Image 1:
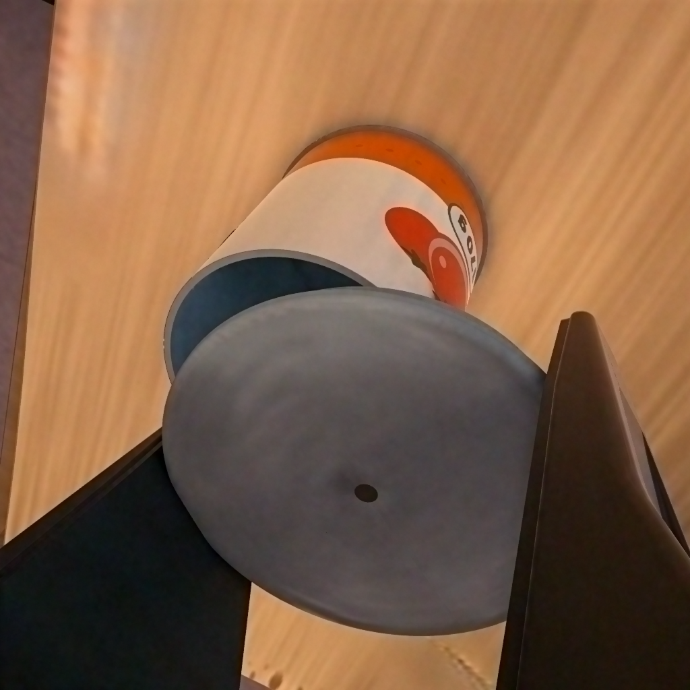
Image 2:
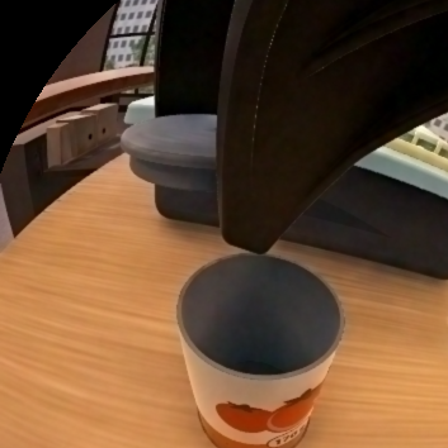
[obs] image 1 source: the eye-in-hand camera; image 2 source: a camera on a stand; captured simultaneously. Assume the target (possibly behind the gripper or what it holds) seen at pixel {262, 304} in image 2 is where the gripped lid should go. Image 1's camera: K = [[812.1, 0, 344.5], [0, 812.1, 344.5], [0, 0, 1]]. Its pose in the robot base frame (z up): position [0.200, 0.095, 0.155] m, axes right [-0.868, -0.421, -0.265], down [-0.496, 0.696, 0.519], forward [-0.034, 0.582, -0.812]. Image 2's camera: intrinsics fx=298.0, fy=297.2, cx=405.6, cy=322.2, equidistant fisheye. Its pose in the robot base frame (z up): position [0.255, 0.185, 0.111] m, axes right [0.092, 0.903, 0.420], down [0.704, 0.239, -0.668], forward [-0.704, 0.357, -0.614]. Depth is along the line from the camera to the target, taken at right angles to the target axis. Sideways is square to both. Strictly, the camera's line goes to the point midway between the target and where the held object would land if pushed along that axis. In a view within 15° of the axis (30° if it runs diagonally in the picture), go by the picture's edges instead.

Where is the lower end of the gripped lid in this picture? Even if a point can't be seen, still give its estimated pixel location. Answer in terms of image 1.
(380, 448)

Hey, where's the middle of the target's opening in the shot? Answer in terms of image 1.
(294, 379)

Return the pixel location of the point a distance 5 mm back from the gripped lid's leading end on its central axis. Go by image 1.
(371, 478)

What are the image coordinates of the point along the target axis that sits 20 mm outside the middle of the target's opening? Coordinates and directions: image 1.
(248, 461)

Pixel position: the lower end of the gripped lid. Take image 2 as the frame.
(213, 159)

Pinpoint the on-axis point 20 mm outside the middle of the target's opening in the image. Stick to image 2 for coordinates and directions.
(273, 236)

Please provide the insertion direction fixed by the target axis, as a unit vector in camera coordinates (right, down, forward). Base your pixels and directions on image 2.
[-0.42, 0.67, 0.61]

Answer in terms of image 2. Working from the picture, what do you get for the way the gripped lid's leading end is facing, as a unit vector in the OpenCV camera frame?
[-0.42, 0.69, 0.59]

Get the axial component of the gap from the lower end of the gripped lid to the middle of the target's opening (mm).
29.2 mm

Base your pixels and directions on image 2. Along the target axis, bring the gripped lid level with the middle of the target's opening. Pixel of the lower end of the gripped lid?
(205, 258)

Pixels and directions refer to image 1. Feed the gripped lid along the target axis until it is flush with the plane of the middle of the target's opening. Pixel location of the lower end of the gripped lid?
(428, 318)

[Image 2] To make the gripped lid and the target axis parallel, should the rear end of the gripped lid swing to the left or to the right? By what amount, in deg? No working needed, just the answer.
left, 1 degree

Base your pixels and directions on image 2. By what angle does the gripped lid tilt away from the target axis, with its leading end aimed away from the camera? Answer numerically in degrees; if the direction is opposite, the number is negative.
-2

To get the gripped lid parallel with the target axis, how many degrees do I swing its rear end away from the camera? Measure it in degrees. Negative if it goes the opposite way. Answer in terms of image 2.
-2

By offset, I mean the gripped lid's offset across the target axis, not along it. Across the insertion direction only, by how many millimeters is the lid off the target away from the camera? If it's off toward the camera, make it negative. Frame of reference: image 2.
+18.1 mm

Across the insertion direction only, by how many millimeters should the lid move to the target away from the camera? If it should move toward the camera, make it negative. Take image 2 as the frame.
-18.1 mm
